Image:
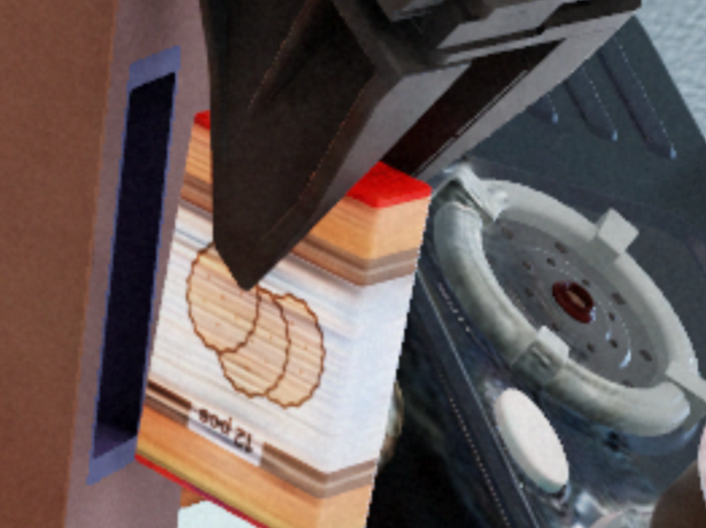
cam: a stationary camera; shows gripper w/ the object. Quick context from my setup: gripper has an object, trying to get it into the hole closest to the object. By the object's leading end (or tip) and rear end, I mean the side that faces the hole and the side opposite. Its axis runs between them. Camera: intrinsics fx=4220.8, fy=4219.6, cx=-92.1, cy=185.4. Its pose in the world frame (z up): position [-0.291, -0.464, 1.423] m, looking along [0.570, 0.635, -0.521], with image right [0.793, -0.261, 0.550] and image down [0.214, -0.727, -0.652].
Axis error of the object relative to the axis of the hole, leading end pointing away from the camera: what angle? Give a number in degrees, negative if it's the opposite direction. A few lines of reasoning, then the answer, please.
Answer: If it were straight, the object would be seen about 65° from end-on
It's seen about 54° from end-on
Its rear end leans 65 - 54 = 11° towards the camera, so its leading end points away from the camera
Answer: 11

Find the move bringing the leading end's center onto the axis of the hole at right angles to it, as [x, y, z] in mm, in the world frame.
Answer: [-0.1, -0.1, 0.0]

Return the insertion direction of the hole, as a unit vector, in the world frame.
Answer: [-0.45, 0.69, -0.57]

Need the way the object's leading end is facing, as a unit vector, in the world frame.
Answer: [-0.25, 0.84, -0.48]

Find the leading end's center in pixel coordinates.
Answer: [189, 281]

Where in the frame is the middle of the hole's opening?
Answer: [133, 266]

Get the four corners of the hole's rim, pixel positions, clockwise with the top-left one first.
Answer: [130, 89], [176, 70], [137, 435], [92, 460]

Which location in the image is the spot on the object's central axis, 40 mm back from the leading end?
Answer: [340, 358]

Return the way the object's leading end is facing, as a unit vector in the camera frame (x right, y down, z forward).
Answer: [-0.68, -0.36, 0.64]

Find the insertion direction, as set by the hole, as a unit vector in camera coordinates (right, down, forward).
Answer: [-0.85, -0.22, 0.48]

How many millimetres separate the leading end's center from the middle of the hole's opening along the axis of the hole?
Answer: 12.6 mm

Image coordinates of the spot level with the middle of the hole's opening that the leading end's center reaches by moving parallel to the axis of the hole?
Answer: [134, 266]

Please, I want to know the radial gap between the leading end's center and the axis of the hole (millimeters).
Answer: 0.2 mm
